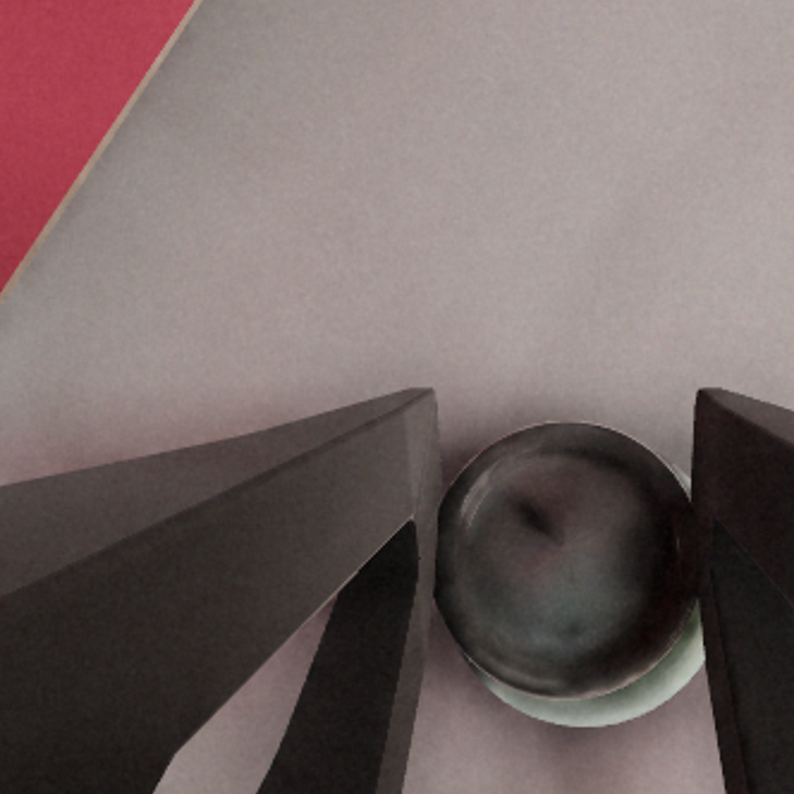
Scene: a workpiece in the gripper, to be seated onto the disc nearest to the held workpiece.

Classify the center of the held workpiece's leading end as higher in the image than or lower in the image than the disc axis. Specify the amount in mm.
higher, 0.5 mm
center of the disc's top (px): (585, 567)
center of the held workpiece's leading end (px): (566, 555)
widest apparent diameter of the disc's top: 293 px
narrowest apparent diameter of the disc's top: 283 px
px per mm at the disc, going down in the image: 9.9
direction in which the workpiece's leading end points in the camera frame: [0.00, 0.47, 0.88]
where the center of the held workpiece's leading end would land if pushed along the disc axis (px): (566, 562)
